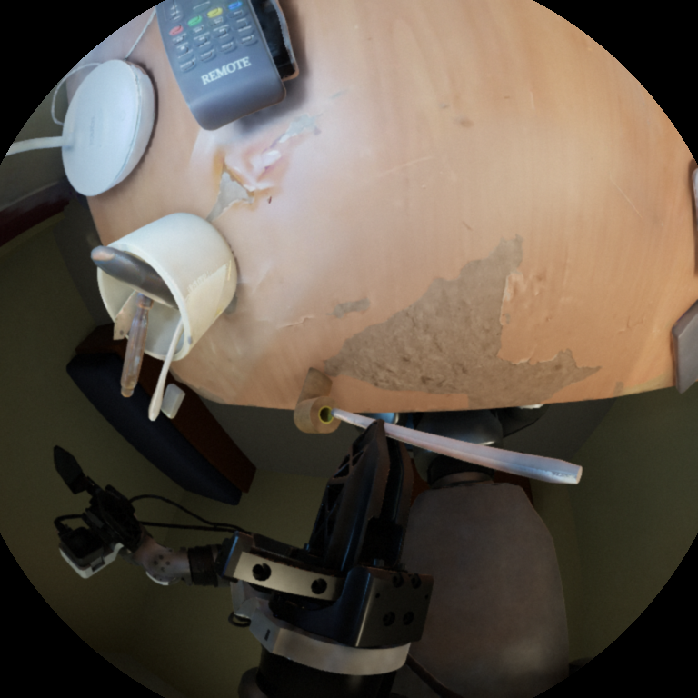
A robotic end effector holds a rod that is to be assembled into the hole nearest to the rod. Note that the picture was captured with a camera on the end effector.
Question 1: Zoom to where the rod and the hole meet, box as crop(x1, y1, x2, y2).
crop(290, 360, 390, 460)
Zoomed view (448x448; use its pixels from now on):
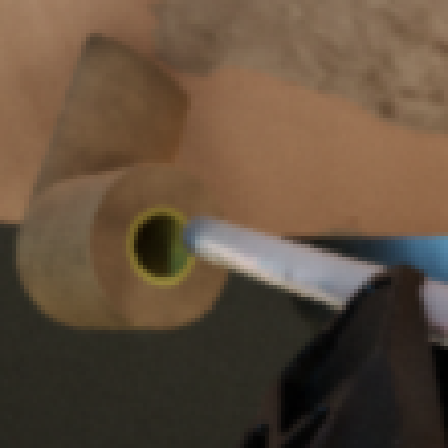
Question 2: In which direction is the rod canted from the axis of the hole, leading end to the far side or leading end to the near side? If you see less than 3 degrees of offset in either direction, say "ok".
Far side
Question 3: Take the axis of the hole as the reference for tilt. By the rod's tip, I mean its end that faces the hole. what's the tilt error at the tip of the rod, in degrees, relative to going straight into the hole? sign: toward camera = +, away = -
-11.4°
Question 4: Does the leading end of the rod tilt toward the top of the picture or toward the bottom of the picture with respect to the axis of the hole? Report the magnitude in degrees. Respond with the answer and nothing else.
Up, 9.6 degrees
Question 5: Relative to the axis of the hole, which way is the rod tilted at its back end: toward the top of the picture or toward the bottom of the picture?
Down
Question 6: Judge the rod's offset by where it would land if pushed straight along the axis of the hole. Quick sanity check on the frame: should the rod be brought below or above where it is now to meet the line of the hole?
Below
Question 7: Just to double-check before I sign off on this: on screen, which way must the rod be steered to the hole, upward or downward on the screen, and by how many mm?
Downward, 1.1 mm
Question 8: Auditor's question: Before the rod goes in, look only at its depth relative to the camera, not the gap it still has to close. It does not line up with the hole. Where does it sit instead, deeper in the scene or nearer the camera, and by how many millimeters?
Deeper in the scene, 6.2 mm
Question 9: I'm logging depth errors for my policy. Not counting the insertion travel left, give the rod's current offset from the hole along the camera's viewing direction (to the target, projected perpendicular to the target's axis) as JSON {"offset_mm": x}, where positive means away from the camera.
{"offset_mm": 6.2}
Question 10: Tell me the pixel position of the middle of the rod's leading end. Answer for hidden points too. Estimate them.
(201, 235)
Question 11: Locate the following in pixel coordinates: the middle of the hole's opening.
(163, 246)
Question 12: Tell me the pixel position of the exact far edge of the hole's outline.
(190, 243)
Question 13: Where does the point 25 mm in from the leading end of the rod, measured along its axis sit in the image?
(262, 256)
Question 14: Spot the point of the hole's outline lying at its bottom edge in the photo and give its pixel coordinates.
(166, 278)
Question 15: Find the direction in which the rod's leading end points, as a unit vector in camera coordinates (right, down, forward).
[-0.42, 0.09, 0.90]
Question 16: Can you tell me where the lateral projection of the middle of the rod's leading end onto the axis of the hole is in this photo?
(170, 245)
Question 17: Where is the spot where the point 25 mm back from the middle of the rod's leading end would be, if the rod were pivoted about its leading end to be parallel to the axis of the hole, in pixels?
(288, 226)
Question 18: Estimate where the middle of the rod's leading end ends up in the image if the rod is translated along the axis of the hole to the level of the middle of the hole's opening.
(193, 236)
